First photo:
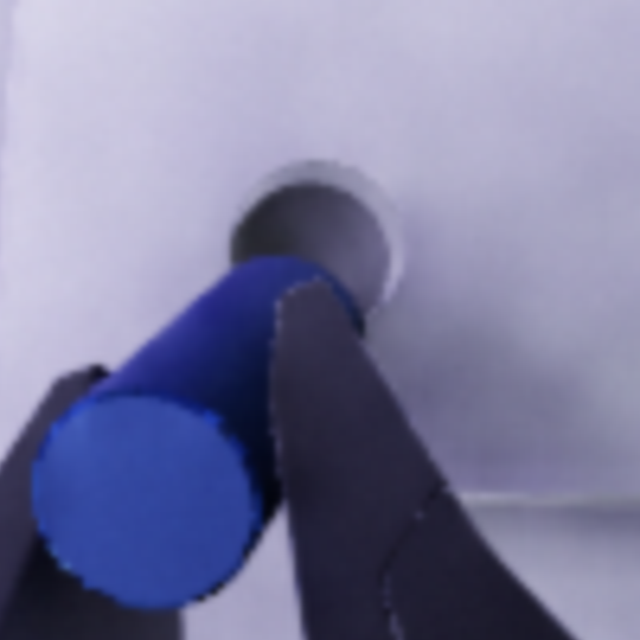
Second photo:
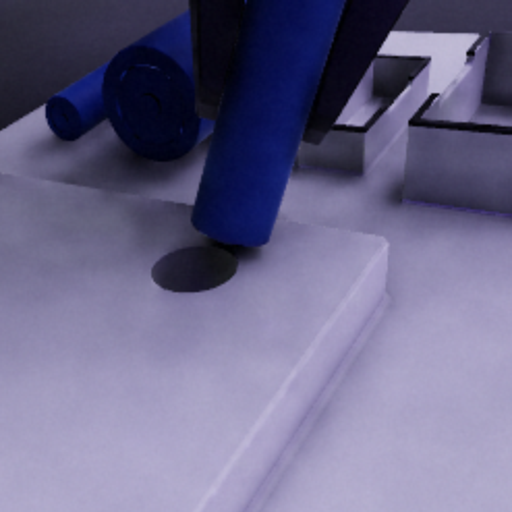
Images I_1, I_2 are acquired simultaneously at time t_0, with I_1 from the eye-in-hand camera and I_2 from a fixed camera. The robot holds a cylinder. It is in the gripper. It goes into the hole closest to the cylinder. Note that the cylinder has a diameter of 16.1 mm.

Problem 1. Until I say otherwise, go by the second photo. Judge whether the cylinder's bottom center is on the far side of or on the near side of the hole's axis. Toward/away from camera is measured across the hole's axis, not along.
far side
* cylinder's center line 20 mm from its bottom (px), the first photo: [235, 393]
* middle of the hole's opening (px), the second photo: [193, 267]
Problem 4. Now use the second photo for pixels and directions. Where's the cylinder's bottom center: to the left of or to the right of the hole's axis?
right
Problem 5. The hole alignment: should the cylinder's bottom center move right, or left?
left
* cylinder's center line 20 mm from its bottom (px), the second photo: [258, 130]
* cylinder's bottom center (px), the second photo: [229, 231]
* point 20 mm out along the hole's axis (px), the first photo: [332, 221]
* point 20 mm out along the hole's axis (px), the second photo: [182, 172]
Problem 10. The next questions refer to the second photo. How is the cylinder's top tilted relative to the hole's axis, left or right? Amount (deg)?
20° right
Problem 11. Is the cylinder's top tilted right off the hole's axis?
yes
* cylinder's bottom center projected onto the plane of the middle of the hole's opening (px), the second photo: [230, 247]
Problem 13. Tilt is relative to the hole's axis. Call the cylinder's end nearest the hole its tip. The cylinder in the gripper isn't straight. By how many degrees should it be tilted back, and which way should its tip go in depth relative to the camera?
9°, tip away from the camera
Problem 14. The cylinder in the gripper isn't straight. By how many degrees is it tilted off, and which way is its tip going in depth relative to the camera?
9°, tip toward the camera
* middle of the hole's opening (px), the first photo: [318, 246]
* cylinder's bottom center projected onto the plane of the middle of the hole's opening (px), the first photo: [280, 340]
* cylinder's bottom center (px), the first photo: [281, 338]
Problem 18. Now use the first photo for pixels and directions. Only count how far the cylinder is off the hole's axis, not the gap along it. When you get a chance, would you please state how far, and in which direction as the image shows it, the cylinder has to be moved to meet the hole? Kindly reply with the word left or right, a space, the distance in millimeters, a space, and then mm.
right 3.7 mm
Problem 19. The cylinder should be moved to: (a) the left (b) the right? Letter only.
b
